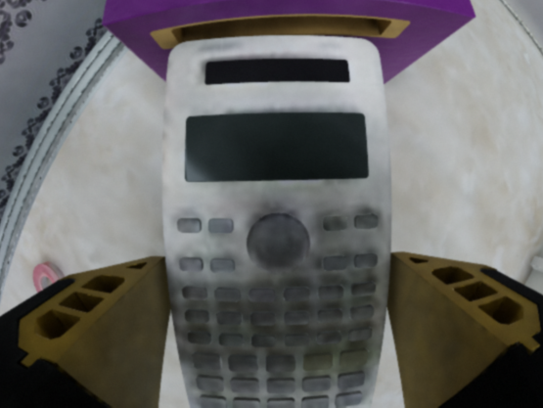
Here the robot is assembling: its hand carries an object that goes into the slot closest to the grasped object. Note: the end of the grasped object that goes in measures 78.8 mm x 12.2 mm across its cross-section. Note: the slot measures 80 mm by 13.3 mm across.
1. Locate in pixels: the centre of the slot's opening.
[284, 25]

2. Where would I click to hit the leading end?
[273, 42]

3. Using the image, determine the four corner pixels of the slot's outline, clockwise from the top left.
[169, 29], [393, 20], [380, 35], [180, 45]

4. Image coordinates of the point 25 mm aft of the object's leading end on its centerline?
[275, 102]

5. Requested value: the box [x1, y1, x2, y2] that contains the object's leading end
[175, 37, 371, 55]

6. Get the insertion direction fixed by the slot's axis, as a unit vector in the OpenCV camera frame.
[-0.08, -1.00, 0.00]

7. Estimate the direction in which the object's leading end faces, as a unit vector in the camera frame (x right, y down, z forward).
[-0.02, -1.00, 0.08]

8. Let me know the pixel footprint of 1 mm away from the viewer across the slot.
1.3

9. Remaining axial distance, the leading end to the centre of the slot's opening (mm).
2.9 mm

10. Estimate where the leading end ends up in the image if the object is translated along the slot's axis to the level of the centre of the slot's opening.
[273, 35]

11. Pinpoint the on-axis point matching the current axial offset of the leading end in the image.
[285, 32]

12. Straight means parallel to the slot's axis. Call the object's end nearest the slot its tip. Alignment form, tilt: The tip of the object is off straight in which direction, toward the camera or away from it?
The tip is off straight by 5° away from the camera.

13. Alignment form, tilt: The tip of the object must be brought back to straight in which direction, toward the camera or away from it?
The tip must be brought back 5° toward the camera.

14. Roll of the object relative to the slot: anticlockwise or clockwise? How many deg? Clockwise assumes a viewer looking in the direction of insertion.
1° anticlockwise

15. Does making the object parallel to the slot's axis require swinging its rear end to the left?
no

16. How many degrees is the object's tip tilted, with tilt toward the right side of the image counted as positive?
3°

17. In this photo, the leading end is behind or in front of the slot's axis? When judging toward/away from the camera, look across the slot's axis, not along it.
behind

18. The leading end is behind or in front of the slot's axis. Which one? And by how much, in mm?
6.9 mm behind
